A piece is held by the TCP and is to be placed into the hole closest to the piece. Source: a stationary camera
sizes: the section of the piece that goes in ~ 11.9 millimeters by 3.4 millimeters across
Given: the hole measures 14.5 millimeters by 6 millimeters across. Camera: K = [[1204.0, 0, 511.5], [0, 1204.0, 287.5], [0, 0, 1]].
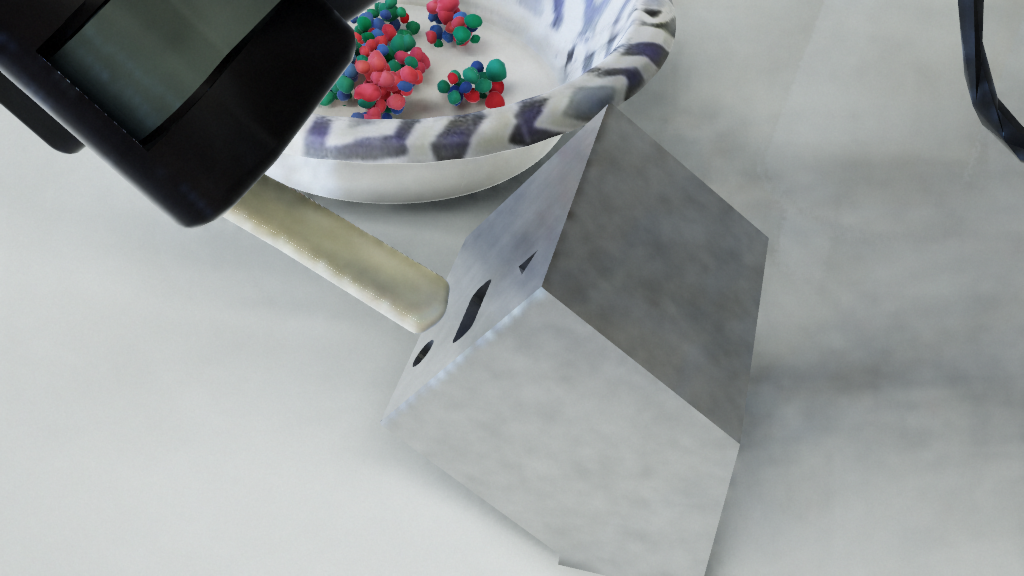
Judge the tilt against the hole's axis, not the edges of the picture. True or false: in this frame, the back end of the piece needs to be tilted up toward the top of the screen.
True

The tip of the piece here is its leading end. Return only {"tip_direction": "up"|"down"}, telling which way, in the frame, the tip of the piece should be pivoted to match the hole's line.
{"tip_direction": "down"}

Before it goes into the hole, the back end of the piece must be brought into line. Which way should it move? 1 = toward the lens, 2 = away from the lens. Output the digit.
1

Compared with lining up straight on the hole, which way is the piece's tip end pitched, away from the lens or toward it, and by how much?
Toward the lens, 7°

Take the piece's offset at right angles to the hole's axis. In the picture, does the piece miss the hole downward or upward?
It misses downward in the picture.

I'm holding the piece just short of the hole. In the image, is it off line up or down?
down
